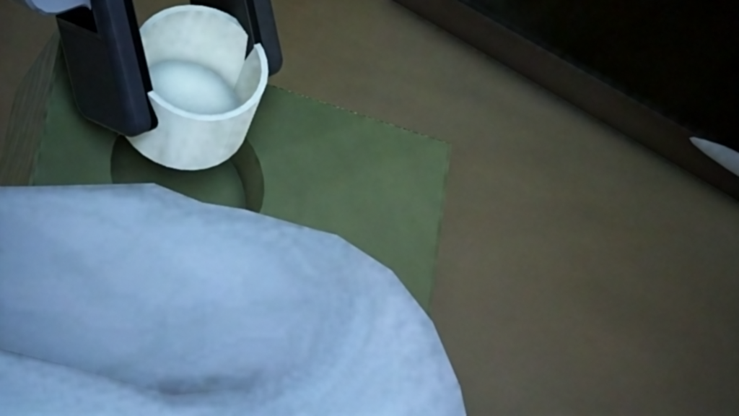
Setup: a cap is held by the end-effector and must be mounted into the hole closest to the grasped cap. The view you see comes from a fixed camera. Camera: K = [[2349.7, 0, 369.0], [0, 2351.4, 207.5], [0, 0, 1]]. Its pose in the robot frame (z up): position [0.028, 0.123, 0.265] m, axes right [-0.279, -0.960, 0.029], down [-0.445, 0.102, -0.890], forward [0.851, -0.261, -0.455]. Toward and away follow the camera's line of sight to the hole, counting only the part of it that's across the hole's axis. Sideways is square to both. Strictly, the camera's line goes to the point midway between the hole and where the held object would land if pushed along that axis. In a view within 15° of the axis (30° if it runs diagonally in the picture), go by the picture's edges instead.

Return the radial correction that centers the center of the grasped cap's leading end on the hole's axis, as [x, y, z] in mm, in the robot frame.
[-7.2, -2.0, -7.1]

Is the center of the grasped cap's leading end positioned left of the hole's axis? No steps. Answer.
Yes

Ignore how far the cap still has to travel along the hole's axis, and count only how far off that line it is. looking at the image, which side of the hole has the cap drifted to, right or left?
left

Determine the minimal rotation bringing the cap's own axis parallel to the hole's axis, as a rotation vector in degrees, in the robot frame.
[6, -9, 3]

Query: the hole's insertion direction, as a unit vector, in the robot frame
[0.66, 0.21, -0.72]

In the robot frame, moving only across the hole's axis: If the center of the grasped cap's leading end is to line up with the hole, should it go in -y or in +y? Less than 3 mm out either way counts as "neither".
neither

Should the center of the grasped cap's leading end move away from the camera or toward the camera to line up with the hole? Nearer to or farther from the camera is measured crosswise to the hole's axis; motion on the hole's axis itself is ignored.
Toward

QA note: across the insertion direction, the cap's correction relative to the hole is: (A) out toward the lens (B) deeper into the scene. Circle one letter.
A
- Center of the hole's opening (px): (188,176)
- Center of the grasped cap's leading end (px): (181,115)
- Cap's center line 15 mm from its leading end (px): (196,72)
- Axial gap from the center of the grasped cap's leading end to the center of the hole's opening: 6.5 mm
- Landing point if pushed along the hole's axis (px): (170,128)
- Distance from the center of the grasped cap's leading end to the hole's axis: 10.3 mm
